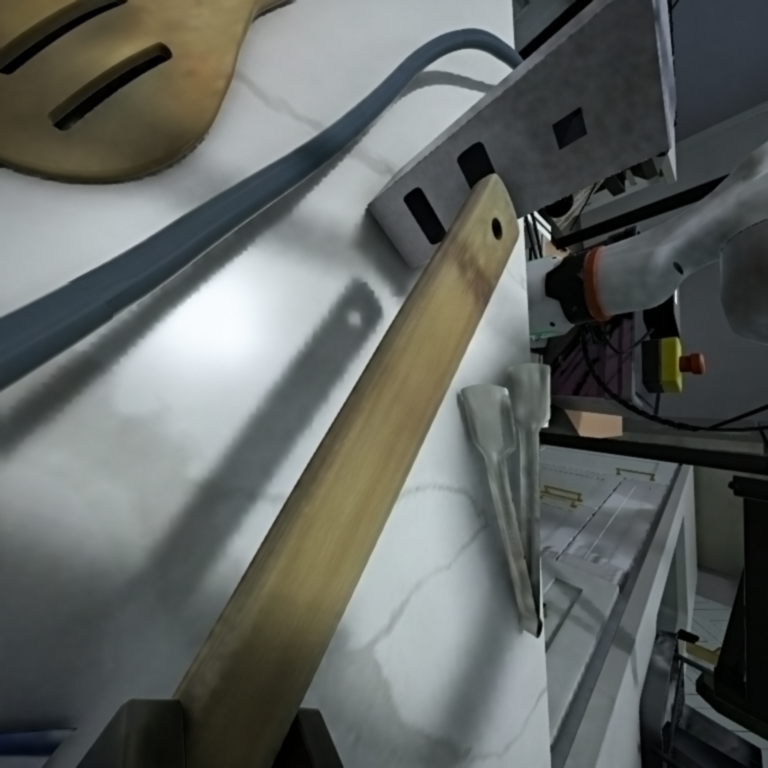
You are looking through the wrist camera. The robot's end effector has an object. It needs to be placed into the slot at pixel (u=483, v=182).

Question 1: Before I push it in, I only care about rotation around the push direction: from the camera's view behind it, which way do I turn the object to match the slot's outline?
Counterclockwise
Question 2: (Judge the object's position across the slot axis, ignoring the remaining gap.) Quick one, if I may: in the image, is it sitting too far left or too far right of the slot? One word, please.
right
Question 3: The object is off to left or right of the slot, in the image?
Right
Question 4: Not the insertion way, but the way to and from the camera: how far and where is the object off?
7.1 mm too close to the camera
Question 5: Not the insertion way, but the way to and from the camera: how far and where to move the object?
7.1 mm farther from the camera
